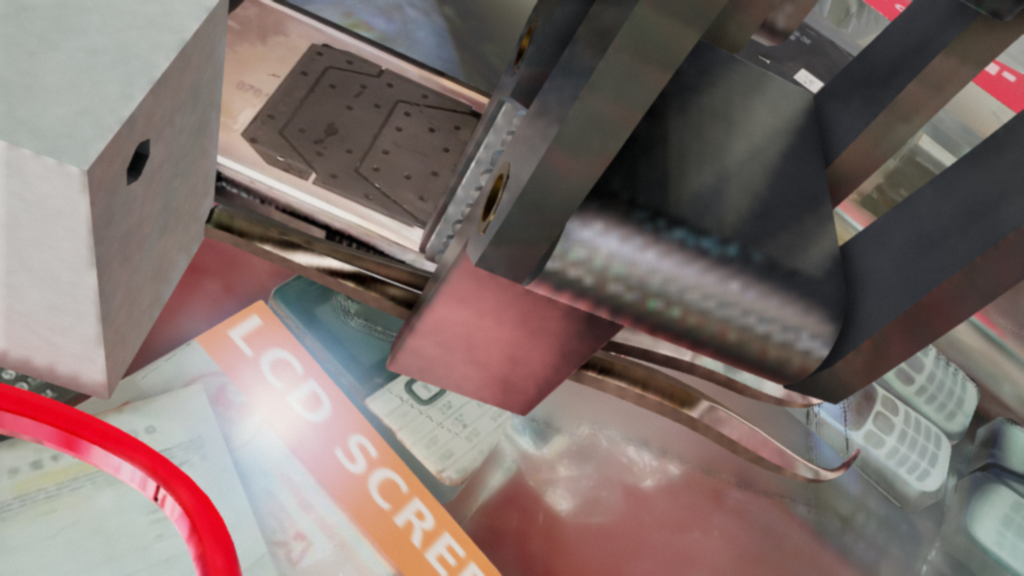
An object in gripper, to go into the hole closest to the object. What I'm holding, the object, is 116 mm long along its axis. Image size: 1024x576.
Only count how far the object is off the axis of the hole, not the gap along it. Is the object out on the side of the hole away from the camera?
No

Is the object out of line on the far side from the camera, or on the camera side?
On the camera side, 2.4 mm.

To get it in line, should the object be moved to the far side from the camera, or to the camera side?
To the far side from the camera, 2.4 mm.

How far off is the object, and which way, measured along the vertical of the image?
4.7 mm toward the bottom
